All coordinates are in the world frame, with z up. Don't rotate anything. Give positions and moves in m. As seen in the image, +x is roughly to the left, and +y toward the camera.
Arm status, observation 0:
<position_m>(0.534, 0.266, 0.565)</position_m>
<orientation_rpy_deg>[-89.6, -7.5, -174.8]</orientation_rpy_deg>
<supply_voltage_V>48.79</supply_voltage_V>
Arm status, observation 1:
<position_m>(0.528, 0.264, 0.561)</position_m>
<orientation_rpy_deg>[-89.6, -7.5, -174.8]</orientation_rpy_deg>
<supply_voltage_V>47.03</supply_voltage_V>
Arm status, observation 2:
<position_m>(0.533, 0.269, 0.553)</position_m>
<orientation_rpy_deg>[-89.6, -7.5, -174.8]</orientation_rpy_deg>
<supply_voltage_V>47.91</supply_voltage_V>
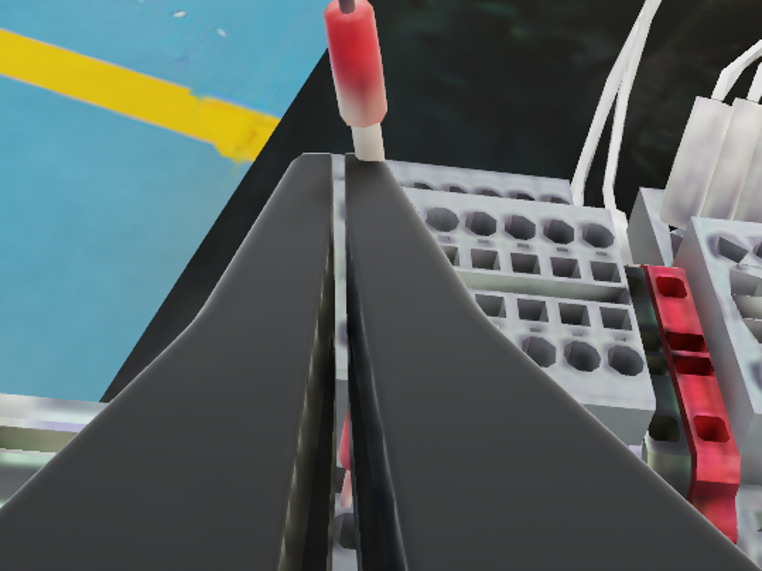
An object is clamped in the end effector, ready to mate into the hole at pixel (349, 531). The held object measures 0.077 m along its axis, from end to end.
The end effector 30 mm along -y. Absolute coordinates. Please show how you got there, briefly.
Now at (0.533, 0.269, 0.553)
Move by (0.000, -0.030, 0.000)
x: 0.533 + 0.000 = 0.533
y: 0.269 - 0.030 = 0.239
z: 0.553 + 0.000 = 0.553
Final answer: (0.533, 0.239, 0.553)
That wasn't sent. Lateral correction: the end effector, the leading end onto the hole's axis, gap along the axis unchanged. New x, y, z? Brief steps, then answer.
Now at (0.533, 0.269, 0.553)
Move by (-0.001, 0.002, 0.000)
x: 0.533 - 0.001 = 0.532
y: 0.269 + 0.002 = 0.271
z: 0.553 + 0.000 = 0.553
Final answer: (0.532, 0.271, 0.553)
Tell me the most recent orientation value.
[-89.6, -7.5, -174.8]
